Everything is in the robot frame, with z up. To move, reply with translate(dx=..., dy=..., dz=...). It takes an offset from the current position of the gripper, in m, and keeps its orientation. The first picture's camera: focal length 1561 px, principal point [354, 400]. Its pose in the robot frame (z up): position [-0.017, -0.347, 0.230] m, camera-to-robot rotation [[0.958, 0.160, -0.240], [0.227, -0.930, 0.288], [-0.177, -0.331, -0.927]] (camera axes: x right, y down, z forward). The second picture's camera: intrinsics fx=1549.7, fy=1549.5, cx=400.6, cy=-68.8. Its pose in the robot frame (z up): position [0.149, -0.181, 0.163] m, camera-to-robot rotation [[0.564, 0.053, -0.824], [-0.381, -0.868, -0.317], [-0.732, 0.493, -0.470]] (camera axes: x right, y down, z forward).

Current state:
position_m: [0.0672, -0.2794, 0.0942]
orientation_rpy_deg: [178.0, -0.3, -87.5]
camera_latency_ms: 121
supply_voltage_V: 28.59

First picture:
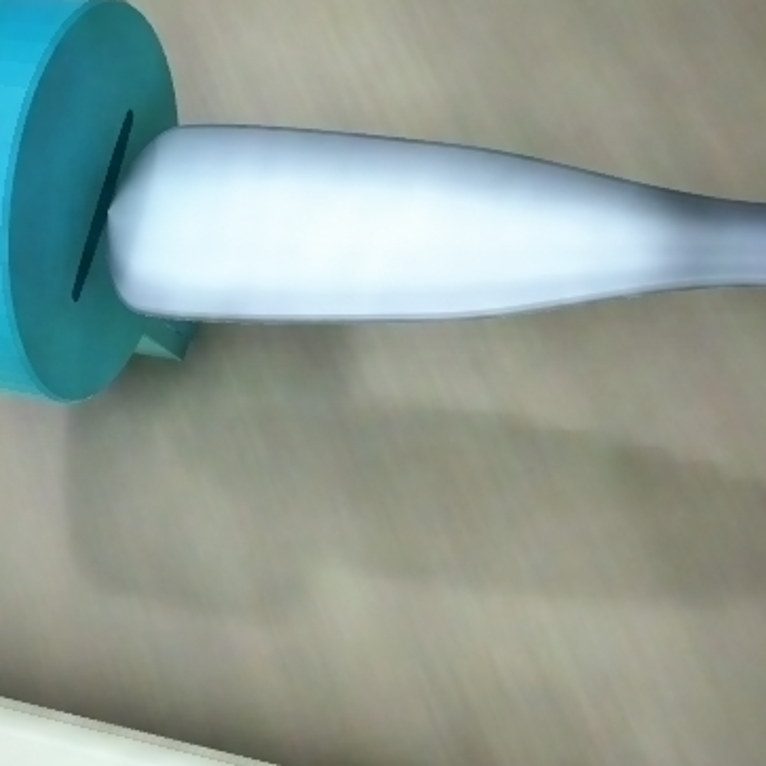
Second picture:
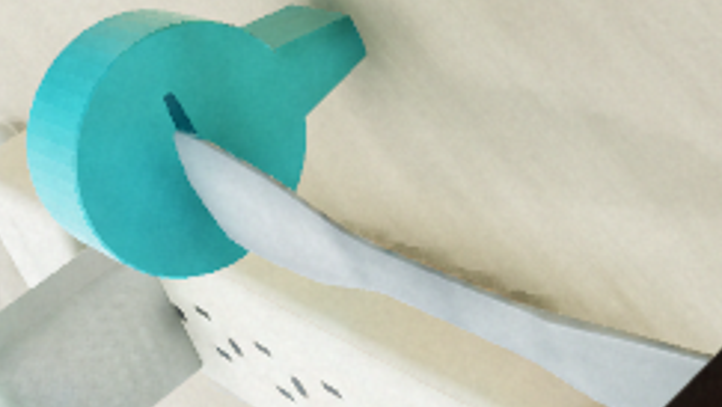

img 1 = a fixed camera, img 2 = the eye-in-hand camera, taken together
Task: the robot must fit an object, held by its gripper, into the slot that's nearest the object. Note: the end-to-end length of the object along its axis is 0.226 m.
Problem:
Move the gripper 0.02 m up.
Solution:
translate(dx=0.0000, dy=0.0000, dz=0.0200)
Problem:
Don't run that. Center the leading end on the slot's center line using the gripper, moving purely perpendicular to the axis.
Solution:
translate(dx=0.0000, dy=0.0026, dz=-0.0038)
